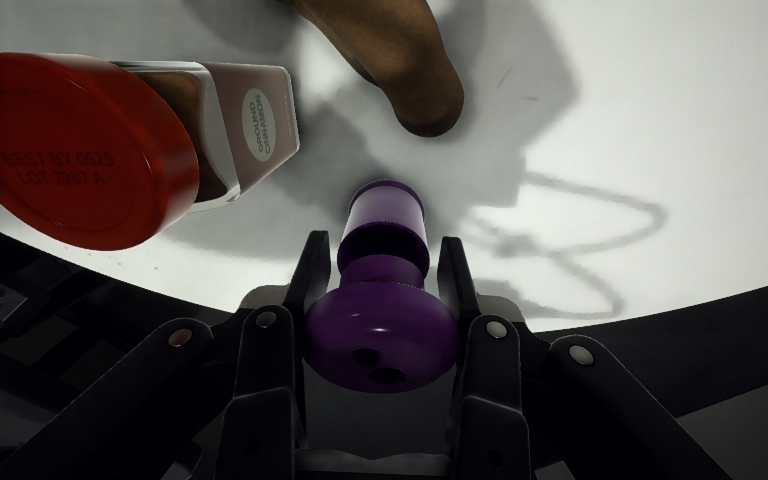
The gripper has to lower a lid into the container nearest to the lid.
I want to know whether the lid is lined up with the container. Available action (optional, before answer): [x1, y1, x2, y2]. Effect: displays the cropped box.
[200, 70, 560, 430]
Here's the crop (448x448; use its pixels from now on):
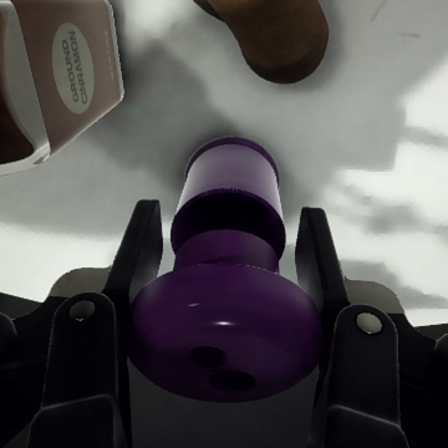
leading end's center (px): (226, 266)
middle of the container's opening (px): (227, 240)
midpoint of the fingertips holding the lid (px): (229, 225)
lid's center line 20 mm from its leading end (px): (224, 331)
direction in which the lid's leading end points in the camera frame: [0.03, -0.68, 0.74]
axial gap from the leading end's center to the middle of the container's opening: 32.0 mm
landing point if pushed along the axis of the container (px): (230, 211)
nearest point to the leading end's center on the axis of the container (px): (223, 299)
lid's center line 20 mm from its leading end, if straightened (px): (223, 317)
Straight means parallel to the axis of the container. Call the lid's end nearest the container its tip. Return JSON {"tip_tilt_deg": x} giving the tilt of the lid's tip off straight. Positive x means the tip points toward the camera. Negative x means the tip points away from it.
{"tip_tilt_deg": 14}
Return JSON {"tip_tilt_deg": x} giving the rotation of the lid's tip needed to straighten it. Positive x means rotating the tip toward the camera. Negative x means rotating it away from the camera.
{"tip_tilt_deg": -14}
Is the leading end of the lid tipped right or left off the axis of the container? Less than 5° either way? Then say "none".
none
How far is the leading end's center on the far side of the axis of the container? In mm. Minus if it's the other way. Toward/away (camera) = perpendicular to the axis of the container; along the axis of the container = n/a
-12.4
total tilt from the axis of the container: 14°
